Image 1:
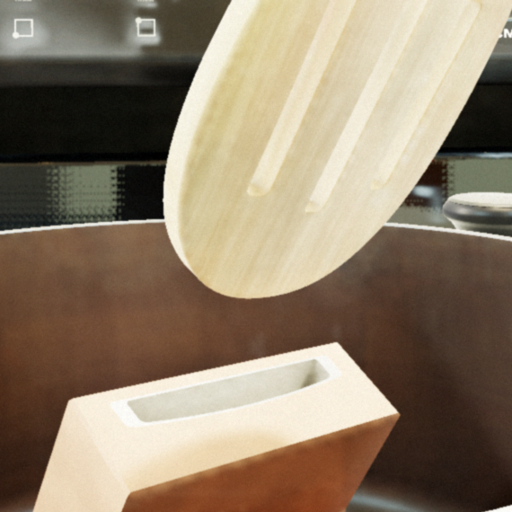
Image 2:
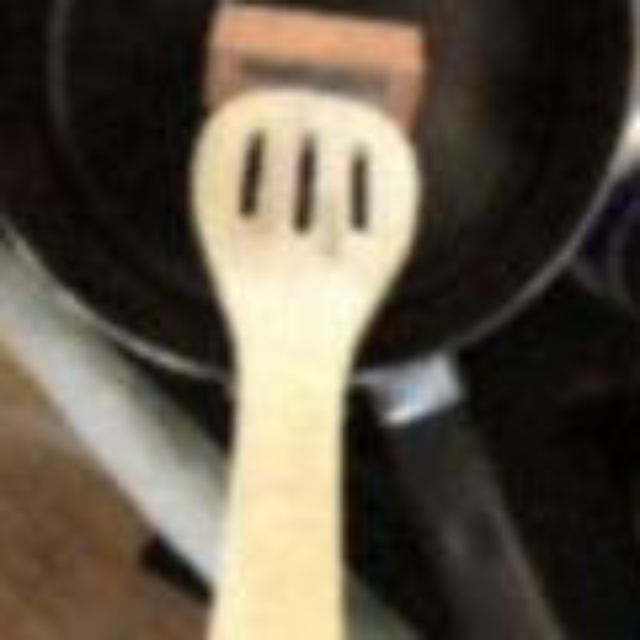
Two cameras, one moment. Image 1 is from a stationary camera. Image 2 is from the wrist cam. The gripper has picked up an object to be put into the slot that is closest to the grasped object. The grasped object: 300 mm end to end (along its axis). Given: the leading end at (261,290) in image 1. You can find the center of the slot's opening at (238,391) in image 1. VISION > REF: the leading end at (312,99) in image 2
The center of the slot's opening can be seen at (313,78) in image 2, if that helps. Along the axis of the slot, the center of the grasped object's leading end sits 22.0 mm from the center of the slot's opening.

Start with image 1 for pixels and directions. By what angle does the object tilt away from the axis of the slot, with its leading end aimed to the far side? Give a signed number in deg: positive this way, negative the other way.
0

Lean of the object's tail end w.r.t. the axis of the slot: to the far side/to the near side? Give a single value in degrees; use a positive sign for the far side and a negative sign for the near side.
0

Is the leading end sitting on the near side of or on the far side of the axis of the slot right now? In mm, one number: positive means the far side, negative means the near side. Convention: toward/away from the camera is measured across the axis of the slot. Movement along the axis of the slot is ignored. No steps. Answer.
+2.8

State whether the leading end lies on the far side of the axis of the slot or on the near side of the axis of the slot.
Far side
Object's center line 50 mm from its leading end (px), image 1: (365,53)
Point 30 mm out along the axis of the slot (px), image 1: (291,273)
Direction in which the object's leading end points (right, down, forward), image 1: [-0.36, 0.78, 0.52]
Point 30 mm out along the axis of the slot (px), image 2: (310,127)
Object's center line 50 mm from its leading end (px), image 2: (305,196)
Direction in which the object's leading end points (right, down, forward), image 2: [0.08, -0.58, 0.81]
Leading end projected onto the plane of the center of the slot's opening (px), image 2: (314,64)
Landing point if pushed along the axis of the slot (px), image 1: (224,375)

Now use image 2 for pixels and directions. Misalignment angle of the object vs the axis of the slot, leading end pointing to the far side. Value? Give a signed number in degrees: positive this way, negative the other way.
0
